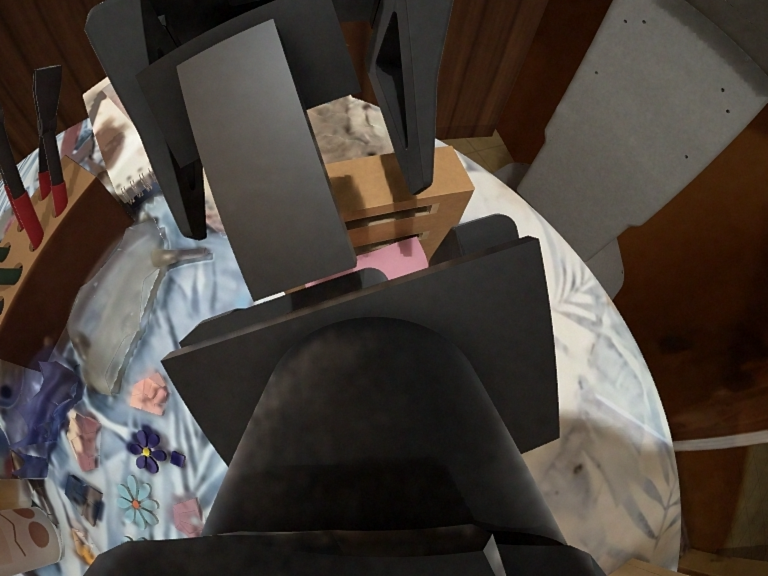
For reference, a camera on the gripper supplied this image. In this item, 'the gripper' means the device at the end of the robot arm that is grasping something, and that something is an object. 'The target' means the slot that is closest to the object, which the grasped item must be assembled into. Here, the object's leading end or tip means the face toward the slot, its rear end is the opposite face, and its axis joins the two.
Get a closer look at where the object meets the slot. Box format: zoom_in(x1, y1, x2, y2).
zoom_in(240, 100, 510, 370)
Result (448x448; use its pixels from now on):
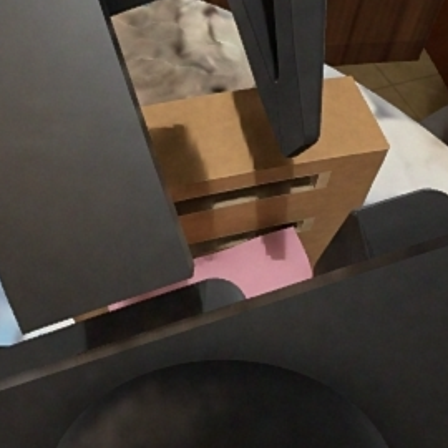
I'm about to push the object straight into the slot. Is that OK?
No. Roll the object 13.7° clockwise, as seen from its rear end. Then guide it straight in.
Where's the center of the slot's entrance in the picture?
[199, 247]
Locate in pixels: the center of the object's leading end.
[197, 258]
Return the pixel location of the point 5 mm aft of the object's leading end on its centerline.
[201, 271]
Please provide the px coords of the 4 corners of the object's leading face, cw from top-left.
[104, 288], [292, 225], [293, 229], [108, 292]
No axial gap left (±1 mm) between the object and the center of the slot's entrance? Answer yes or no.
no
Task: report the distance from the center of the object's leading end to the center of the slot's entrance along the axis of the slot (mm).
3.0
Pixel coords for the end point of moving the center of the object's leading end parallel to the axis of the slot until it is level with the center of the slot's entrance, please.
[195, 251]
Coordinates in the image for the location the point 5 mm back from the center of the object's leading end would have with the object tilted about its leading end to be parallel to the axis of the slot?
[201, 271]
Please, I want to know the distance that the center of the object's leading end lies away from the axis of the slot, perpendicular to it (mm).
2.3
